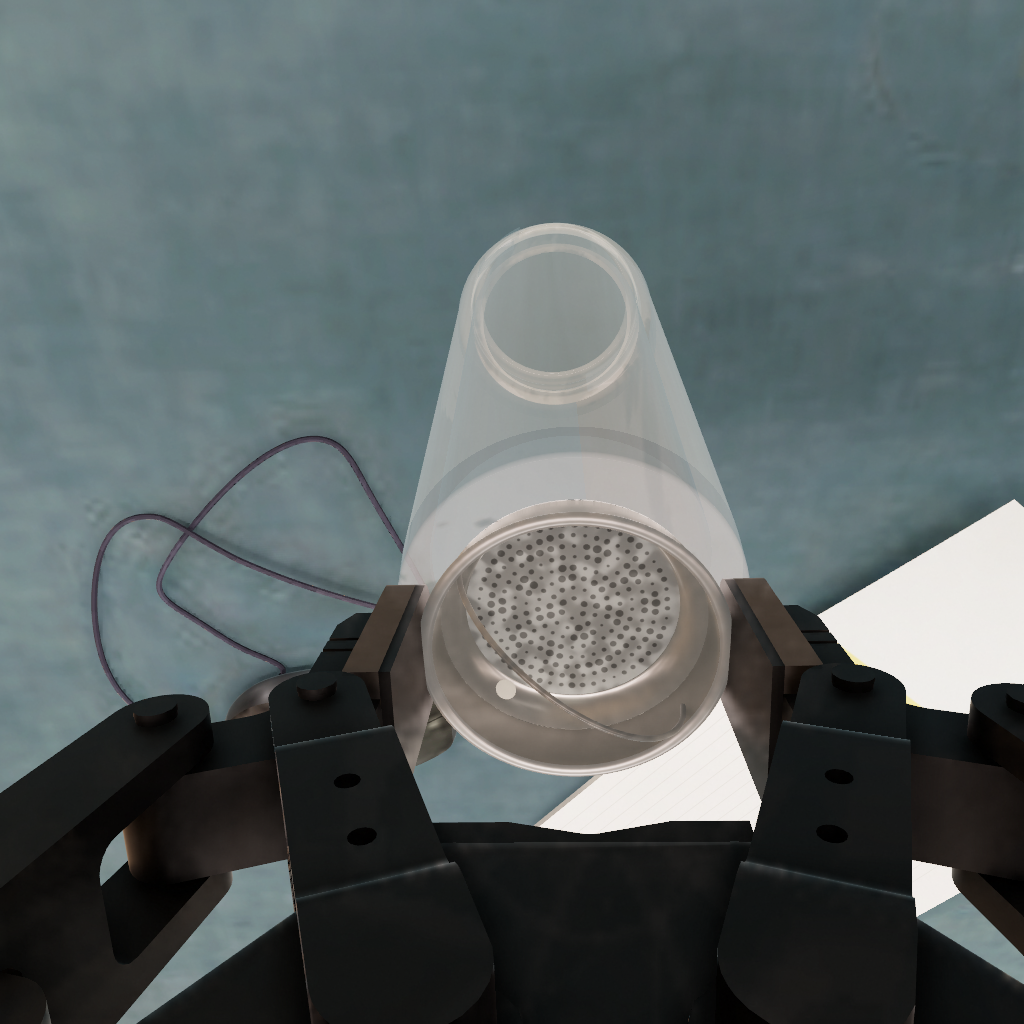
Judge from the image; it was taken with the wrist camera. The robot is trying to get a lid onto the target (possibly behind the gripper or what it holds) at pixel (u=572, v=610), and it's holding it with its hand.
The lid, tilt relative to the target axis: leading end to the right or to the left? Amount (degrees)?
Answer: 0 degrees
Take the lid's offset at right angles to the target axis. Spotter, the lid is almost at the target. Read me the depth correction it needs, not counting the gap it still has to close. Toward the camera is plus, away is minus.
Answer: -6 mm
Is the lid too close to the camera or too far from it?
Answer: Too close
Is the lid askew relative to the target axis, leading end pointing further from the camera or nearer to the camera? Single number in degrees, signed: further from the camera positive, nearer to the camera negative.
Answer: 4
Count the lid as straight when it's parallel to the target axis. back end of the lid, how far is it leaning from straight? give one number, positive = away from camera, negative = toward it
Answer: -4°
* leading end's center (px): (572,606)
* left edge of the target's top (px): (397,620)
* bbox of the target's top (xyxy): [398, 452, 751, 741]
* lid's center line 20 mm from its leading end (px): (576,673)
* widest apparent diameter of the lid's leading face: 237 px
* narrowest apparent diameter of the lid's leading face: 202 px
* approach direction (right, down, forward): [0.02, -0.50, 0.86]
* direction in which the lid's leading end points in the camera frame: [0.03, -0.44, 0.90]
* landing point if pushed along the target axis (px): (571,585)
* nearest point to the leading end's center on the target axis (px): (574,632)
